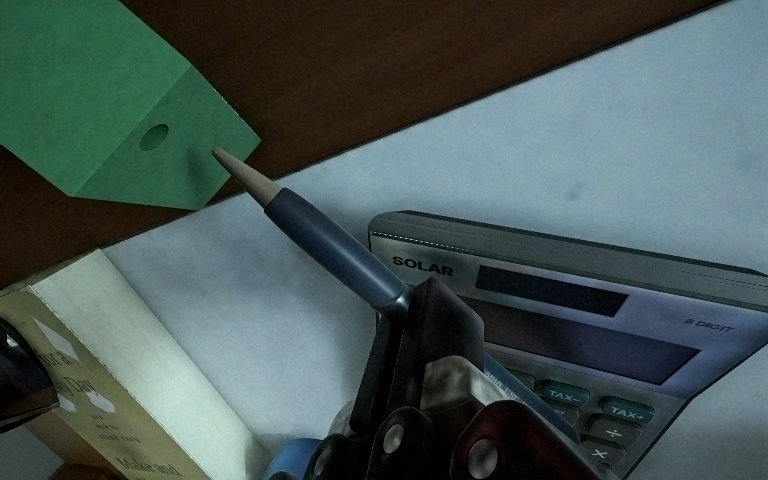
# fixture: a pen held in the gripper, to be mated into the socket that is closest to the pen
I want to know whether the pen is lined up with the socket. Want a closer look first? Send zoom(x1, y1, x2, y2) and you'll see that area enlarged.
zoom(90, 0, 340, 250)
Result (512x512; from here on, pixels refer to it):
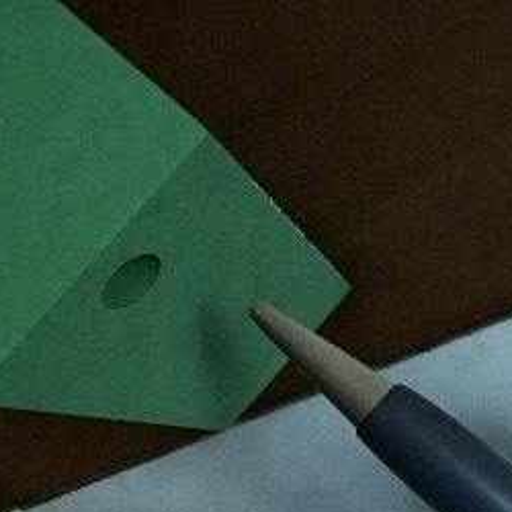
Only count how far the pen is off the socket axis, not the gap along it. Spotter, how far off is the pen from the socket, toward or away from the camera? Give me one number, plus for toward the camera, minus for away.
-3 mm
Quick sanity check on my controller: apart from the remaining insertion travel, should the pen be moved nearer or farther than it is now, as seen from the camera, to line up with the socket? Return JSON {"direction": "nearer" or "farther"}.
{"direction": "nearer"}
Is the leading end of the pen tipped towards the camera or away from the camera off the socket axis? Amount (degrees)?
Towards, 10 degrees
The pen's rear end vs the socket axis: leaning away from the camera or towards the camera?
Away
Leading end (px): (251,304)
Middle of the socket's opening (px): (131,282)
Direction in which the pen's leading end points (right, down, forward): [-0.71, -0.64, -0.29]
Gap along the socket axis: 9 mm
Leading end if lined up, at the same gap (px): (202,339)
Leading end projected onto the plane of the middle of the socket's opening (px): (184,249)
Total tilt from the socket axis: 10 degrees
